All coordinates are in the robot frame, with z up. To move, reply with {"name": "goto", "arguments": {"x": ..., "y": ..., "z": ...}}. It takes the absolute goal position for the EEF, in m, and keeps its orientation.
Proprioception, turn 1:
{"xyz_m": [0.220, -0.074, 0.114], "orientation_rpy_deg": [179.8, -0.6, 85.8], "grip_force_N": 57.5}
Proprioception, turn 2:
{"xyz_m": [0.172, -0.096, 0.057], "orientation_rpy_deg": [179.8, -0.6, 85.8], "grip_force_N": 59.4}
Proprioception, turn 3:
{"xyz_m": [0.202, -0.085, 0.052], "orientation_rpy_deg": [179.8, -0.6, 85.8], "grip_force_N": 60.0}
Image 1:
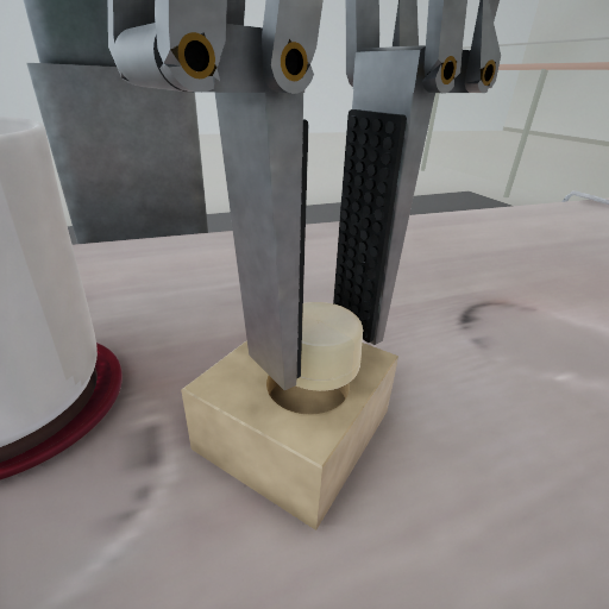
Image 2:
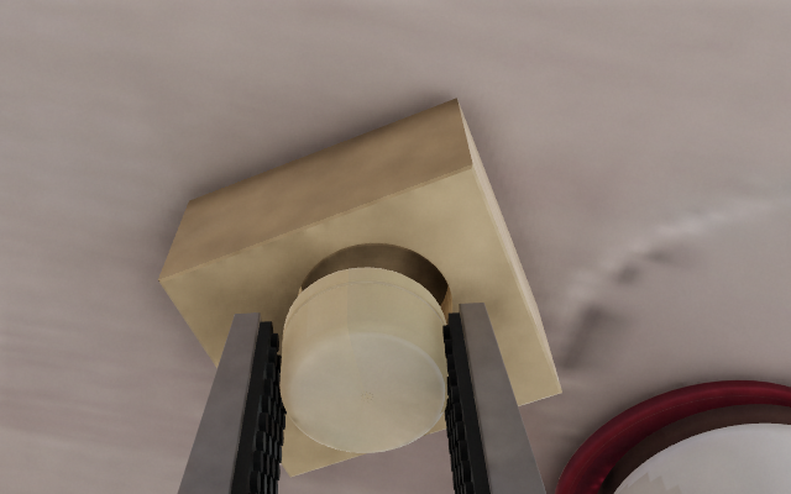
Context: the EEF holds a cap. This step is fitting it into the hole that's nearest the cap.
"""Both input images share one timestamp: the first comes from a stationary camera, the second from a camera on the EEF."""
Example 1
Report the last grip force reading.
60.0 N
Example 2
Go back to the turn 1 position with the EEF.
{"name": "goto", "arguments": {"x": 0.220, "y": -0.074, "z": 0.114}}
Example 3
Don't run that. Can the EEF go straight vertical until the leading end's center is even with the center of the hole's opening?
{"name": "goto", "arguments": {"x": 0.202, "y": -0.085, "z": 0.041}}
